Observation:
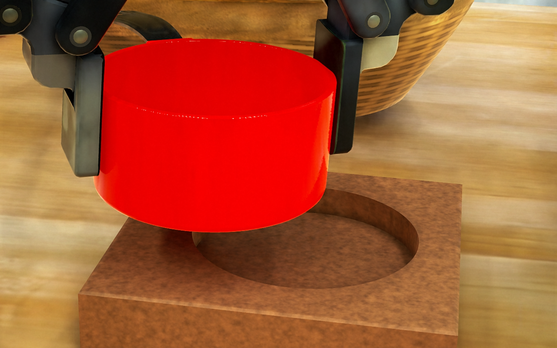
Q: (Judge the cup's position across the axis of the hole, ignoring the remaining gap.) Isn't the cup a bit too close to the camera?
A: Yes
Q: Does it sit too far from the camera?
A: No.
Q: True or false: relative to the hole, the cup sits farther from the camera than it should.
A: False
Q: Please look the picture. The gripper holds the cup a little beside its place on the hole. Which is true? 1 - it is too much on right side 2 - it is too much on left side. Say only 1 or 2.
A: 2
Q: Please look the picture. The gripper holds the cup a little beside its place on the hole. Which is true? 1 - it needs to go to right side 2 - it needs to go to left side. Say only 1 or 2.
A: 1
